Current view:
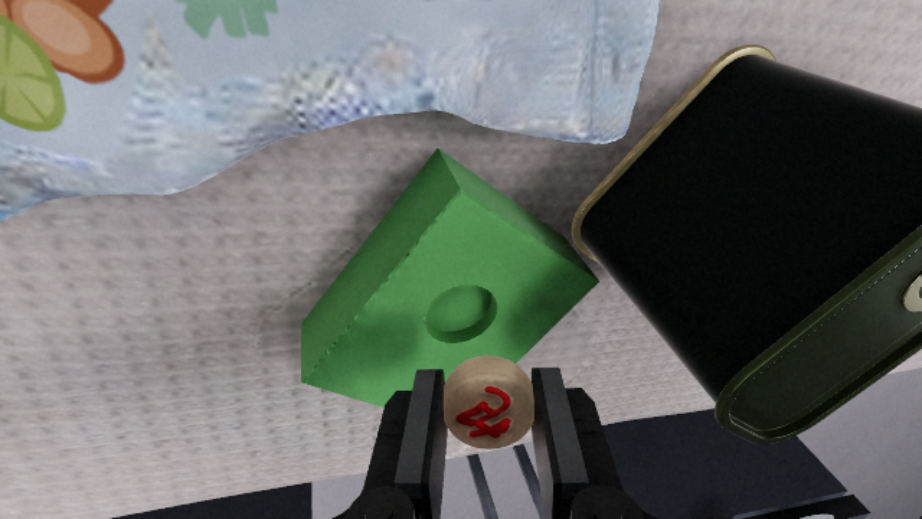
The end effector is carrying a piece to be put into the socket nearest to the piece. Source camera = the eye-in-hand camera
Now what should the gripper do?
Tilt the piece's rear end 12 deg to the right and 18 deg away from the viewer, pivoting on its leading end. Move the piece 0.5 mm to the right and 6.3 mm away from the viewer. Then push it straight in.

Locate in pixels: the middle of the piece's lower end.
(488, 390)

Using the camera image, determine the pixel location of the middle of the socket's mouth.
(461, 315)

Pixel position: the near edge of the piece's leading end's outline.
(477, 354)

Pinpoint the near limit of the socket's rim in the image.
(450, 288)

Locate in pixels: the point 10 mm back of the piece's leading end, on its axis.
(488, 415)

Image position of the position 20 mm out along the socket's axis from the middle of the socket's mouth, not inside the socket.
(477, 357)

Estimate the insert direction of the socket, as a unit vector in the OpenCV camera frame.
[-0.25, -0.56, 0.79]

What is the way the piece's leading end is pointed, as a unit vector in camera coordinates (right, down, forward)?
[0.04, -0.38, 0.93]

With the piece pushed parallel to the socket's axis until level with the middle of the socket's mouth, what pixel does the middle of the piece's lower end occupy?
(454, 303)

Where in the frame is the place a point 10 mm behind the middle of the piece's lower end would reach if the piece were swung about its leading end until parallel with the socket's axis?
(499, 420)
